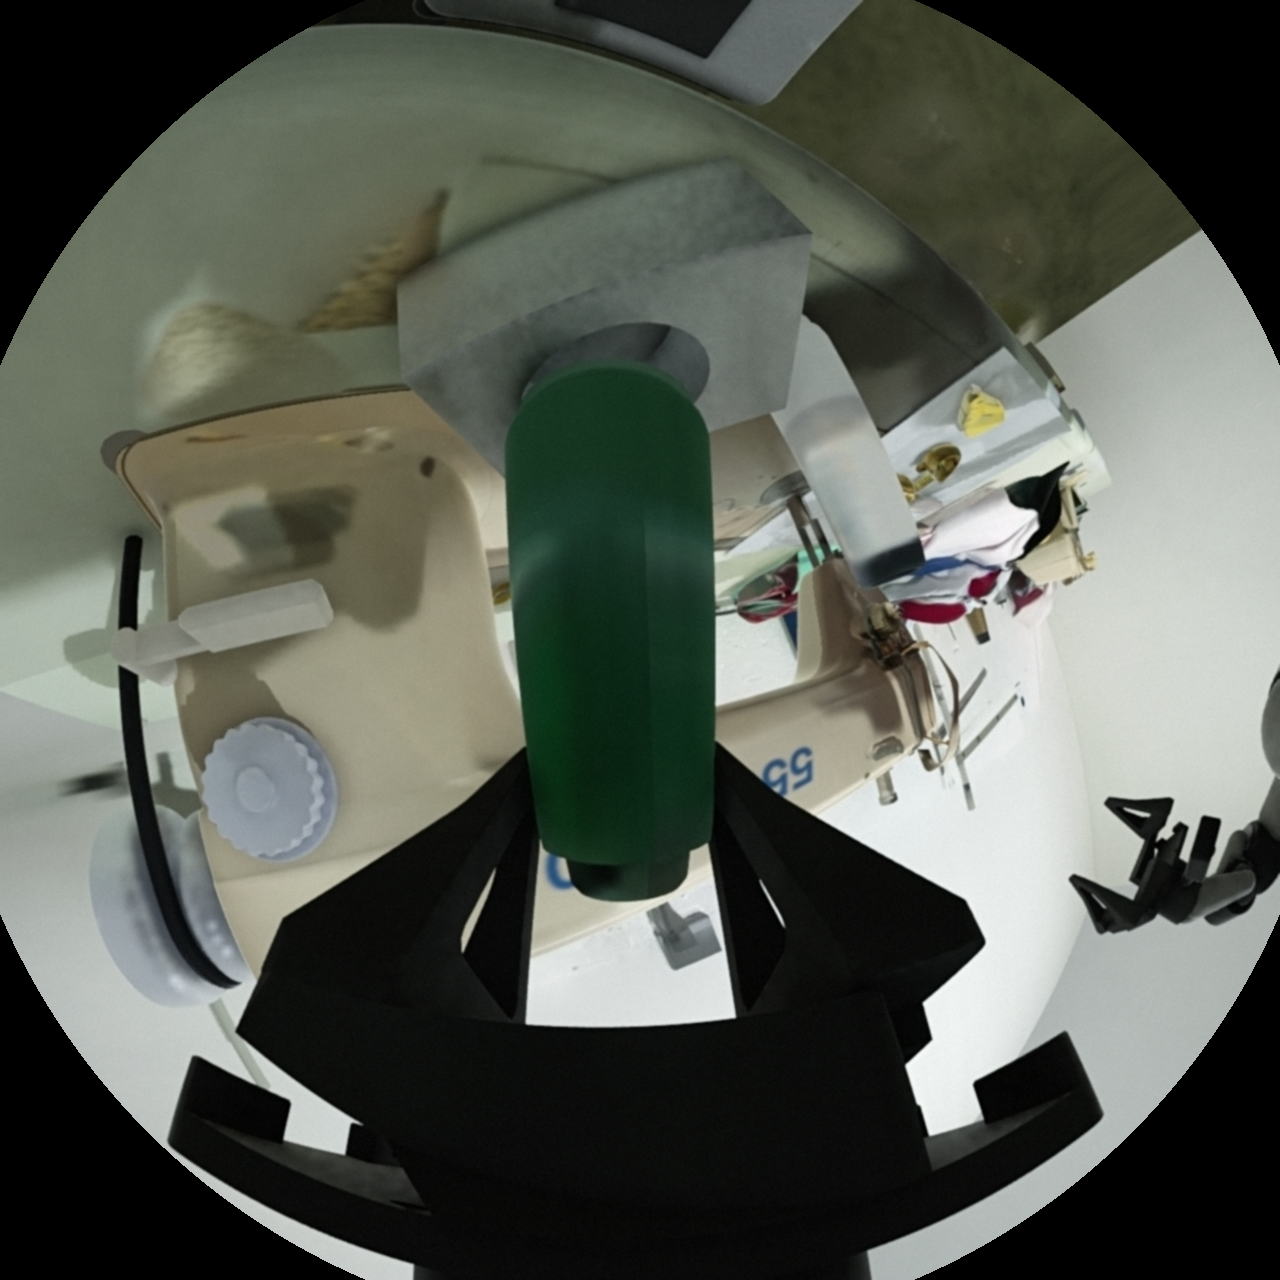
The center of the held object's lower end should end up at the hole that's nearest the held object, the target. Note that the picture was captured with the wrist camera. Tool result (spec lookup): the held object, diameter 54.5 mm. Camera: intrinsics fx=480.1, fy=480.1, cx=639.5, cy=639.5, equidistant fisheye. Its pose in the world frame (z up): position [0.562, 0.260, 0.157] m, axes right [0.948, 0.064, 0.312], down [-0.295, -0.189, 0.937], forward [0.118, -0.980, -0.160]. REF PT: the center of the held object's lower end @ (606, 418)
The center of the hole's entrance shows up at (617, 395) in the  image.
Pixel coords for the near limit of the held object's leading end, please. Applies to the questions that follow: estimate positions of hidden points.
(583, 361)
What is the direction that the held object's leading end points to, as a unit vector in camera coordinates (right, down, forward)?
[-0.06, -0.98, 0.18]
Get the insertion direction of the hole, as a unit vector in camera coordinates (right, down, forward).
[-0.31, -0.94, 0.16]
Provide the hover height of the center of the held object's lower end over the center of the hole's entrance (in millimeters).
6.9 mm
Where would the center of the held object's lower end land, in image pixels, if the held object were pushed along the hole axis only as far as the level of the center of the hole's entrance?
(599, 400)
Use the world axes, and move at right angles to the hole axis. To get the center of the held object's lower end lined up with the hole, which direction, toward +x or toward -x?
+x
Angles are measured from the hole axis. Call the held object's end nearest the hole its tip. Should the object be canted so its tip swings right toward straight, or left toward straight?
Left
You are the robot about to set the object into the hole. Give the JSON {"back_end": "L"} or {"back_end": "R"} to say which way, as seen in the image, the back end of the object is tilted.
{"back_end": "L"}
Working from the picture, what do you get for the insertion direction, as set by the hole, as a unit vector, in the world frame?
[0.00, 0.00, -1.00]
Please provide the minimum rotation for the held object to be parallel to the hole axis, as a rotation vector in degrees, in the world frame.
[0, 15, 0]
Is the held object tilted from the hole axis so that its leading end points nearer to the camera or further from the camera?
Further
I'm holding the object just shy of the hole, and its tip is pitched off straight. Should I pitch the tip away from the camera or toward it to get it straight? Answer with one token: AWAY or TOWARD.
TOWARD
